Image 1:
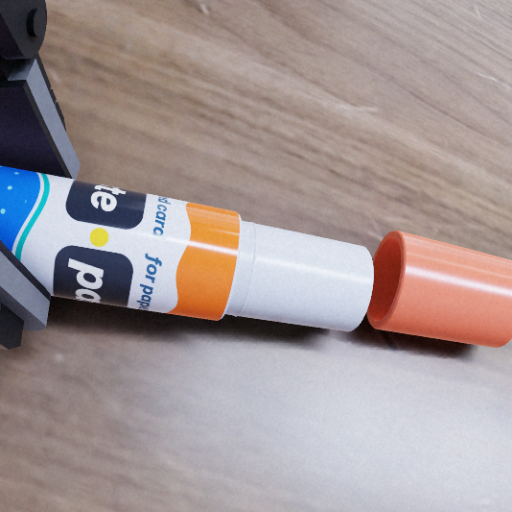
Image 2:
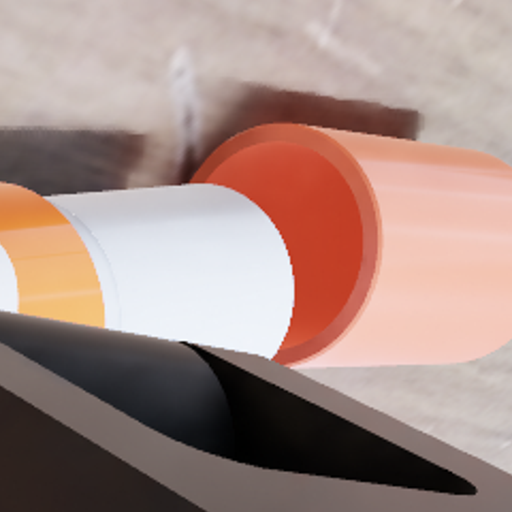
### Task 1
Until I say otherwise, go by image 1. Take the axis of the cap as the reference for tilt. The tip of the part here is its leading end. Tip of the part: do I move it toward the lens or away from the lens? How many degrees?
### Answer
Toward the lens, 6°

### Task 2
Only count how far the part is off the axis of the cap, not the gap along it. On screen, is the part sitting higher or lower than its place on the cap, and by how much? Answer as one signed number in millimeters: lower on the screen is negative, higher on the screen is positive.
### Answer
-3.7 mm

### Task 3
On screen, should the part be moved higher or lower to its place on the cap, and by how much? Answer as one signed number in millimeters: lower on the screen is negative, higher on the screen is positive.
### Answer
+3.7 mm

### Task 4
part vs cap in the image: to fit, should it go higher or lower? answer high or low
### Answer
high

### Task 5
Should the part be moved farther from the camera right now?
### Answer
Yes

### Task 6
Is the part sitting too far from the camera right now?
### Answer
No

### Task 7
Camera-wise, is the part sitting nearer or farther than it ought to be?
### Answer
nearer
